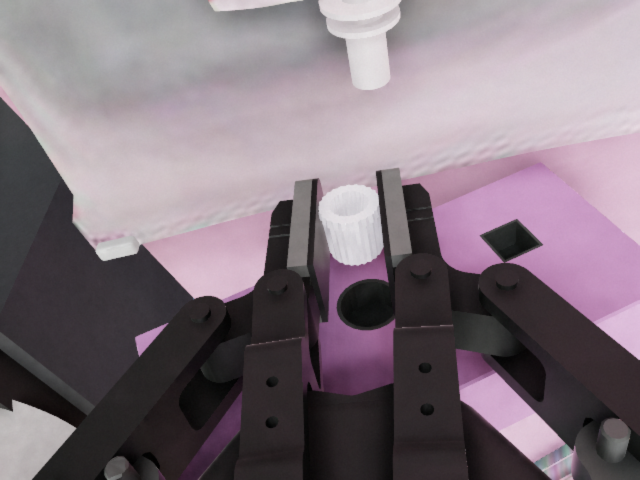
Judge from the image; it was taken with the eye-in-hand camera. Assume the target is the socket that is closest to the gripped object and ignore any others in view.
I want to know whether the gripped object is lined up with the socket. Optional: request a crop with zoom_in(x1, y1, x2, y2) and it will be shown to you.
zoom_in(280, 160, 480, 360)
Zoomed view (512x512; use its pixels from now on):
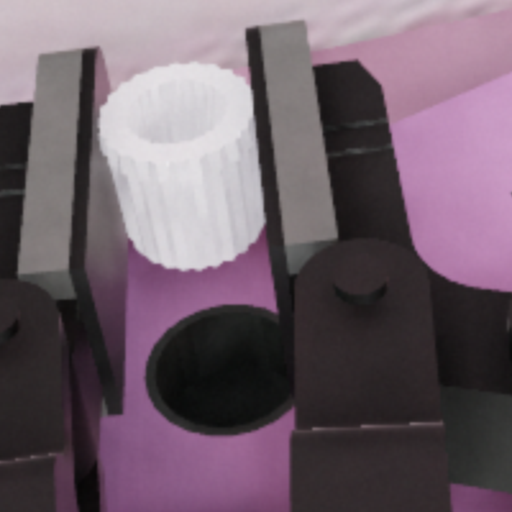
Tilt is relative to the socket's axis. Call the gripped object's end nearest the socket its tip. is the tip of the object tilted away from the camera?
no
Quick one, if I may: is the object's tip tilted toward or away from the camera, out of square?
Toward
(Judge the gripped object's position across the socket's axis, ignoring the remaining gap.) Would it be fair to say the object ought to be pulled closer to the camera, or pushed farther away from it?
pulled
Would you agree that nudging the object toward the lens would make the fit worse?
No
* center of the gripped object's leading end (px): [198, 229]
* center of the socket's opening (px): [227, 368]
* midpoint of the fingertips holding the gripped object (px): [185, 138]
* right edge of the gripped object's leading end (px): [266, 215]
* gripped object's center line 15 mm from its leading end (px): [179, 127]
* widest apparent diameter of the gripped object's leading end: 138 px
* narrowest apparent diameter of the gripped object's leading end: 92 px
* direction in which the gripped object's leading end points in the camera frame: [0.18, 0.74, 0.65]
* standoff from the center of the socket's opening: 15.5 mm
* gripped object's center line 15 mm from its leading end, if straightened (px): [178, 133]
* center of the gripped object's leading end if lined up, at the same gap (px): [208, 279]
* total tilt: 4°
